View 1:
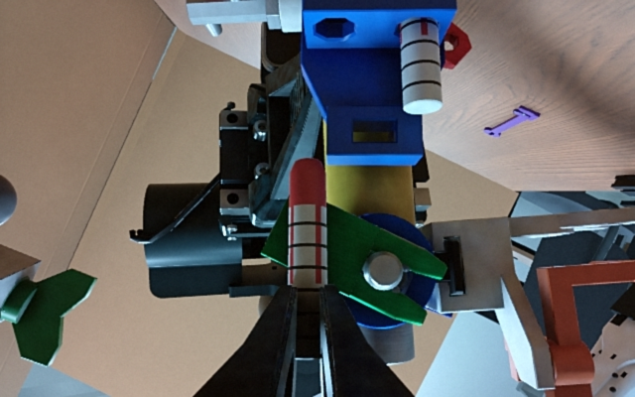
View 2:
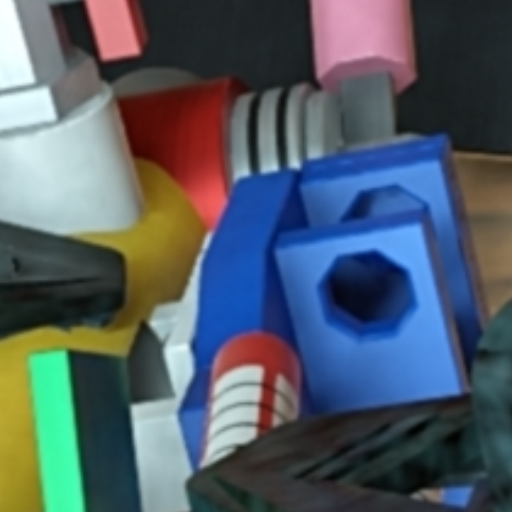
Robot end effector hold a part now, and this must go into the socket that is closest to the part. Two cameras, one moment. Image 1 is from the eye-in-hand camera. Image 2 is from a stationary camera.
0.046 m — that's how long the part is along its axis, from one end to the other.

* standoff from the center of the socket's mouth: 3.16 cm
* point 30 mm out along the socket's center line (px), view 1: (336, 148)
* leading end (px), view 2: (258, 361)
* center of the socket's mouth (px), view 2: (367, 296)

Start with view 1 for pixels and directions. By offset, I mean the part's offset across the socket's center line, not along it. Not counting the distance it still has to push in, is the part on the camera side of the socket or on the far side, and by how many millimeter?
On the far side, 6.3 mm.

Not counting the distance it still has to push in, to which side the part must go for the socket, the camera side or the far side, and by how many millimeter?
To the camera side, 6.3 mm.
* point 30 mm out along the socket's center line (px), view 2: (333, 406)
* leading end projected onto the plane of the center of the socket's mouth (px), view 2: (299, 247)
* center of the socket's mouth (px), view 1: (335, 29)
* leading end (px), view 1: (307, 161)

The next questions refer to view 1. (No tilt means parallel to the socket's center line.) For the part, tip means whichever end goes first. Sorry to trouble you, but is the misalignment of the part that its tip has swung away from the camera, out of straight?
Yes

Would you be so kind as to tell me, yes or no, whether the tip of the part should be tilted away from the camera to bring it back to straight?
No

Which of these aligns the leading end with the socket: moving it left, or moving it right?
right

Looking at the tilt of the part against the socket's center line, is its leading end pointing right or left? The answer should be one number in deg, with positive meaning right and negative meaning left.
0.0
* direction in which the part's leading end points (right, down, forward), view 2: [0.01, -0.35, 0.94]
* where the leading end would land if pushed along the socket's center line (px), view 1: (307, 42)
